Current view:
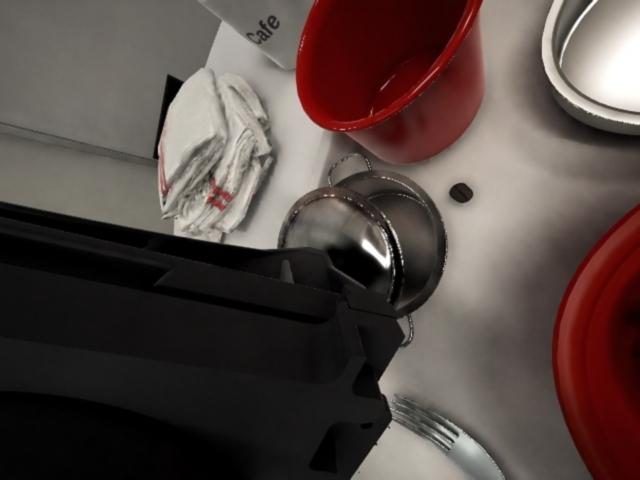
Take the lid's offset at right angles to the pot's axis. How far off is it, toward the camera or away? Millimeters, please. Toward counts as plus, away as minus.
-16.7 mm
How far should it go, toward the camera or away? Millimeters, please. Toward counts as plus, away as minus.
+16.7 mm
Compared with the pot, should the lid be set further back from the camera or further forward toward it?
Further forward
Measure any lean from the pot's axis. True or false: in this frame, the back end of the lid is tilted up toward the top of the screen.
False
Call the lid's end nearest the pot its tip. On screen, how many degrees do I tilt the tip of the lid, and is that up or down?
7°, down
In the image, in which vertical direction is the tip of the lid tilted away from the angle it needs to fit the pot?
Up
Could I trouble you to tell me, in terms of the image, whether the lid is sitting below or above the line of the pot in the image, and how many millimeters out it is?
Below, 9.7 mm
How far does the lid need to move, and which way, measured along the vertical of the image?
9.7 mm toward the top
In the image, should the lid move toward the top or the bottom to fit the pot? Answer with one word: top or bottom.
top
